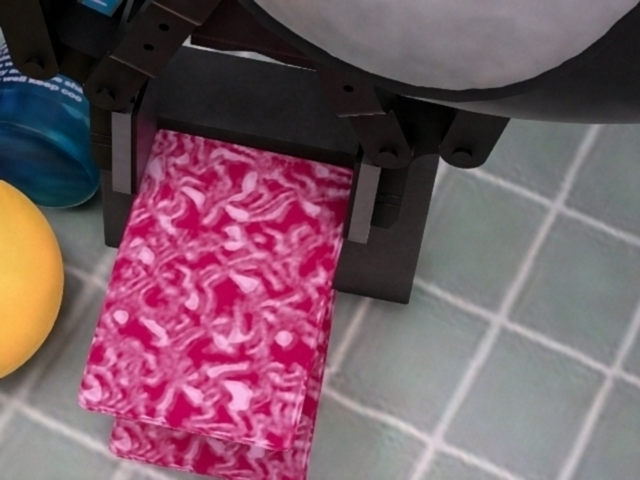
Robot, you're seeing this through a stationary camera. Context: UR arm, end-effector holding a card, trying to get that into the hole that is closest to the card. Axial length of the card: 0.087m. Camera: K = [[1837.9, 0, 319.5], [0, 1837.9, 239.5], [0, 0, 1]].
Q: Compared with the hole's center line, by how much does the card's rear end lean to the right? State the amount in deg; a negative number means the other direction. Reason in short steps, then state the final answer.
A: Leading end at (257, 148)
50 mm back along its center line: (215, 304)
If it were straight, that would be at (218, 302)
The difference has a component of 3.0 px to the left
At about 3.84 px/mm, that's 3.0 / 3.84 = 0.8 mm
Its rear end leans asin(0.8 / 50) = 1° that way, so its leading end points to the right
Answer: -1

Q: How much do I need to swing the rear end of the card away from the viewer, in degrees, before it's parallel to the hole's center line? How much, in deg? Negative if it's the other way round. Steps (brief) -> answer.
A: Leading end at (257, 148)
50 mm back along its center line: (215, 304)
If it were straight, that would be at (218, 302)
The difference has a component of 3.1 px away from the viewer
At about 1.87 px/mm, that's 3.1 / 1.87 = 1.7 mm
Its rear end leans asin(1.7 / 50) = 2° that way, so its leading end points toward the viewer
Answer: -2

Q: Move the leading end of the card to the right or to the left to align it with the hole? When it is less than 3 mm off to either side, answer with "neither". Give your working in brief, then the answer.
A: Leading end at (257, 148), hole at (287, 156)
Gap along the axis ≈ 3.3 mm
Pushed straight in, it lands at (259, 138)
Its miss has a component of 31.6 px to the left
Scale that way ≈ 3.61 px/mm
Offset = 31.6 / 3.61 = 8.8 mm
Answer: Right

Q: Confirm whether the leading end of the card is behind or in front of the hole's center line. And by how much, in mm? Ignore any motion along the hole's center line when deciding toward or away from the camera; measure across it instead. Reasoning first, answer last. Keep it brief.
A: Leading end at (257, 148), hole at (287, 156)
Gap along the axis ≈ 3.3 mm
Pushed straight in, it lands at (259, 138)
Its miss has a component of 10.4 px toward the viewer
Scale that way ≈ 2.04 px/mm
Offset = 10.4 / 2.04 = 5.1 mm
Answer: In front, 5.1 mm
